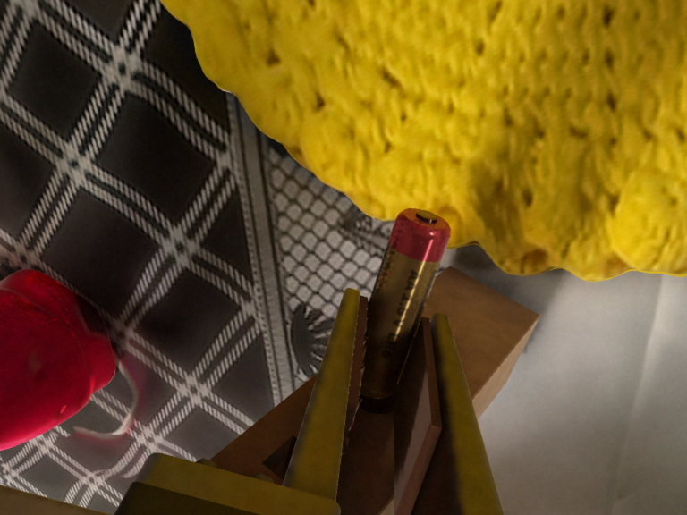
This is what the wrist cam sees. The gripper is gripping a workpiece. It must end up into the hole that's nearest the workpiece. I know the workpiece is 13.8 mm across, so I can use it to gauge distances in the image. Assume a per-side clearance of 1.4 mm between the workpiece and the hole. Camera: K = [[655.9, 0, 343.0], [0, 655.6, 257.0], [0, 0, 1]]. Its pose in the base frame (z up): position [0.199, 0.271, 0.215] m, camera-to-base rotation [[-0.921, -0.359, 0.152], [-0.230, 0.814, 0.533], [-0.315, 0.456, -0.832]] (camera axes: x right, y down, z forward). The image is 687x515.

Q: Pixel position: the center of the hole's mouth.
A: [373, 390]

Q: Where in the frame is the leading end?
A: [369, 383]

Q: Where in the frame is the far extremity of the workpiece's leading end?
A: [374, 371]

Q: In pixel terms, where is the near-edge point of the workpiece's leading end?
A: [364, 397]

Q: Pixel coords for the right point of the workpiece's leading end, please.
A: [393, 392]

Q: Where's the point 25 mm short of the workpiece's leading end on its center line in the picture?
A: [396, 304]

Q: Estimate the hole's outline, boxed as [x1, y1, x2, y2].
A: [343, 369, 402, 413]

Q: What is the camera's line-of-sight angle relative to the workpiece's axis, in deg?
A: 57 degrees

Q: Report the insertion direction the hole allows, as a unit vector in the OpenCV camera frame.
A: [-0.23, 0.81, 0.53]

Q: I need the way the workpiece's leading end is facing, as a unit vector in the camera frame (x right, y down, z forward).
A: [-0.26, 0.88, 0.40]

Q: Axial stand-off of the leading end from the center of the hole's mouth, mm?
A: 4.4 mm

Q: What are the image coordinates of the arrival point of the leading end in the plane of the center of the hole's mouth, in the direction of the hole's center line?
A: [365, 395]

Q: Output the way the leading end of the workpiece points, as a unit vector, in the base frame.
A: [-0.02, 0.99, 0.15]

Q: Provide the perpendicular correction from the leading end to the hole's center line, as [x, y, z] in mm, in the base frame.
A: [-1.4, 0.0, -2.9]

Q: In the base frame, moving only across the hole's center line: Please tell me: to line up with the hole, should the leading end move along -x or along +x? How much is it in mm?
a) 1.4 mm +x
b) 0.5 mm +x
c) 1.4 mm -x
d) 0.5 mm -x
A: c

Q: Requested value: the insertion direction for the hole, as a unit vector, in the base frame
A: [0.00, 1.00, 0.00]

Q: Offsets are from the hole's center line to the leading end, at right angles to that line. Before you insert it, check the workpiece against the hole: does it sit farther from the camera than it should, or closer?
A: Closer

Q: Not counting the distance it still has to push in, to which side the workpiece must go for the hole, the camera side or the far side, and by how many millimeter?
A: To the far side, 2.8 mm.

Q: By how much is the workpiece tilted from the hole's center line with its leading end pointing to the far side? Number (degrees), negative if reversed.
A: -9

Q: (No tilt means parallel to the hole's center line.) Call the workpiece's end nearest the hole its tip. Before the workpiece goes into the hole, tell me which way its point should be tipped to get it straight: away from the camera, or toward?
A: Away

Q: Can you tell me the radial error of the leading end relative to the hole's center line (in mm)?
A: 3.2 mm
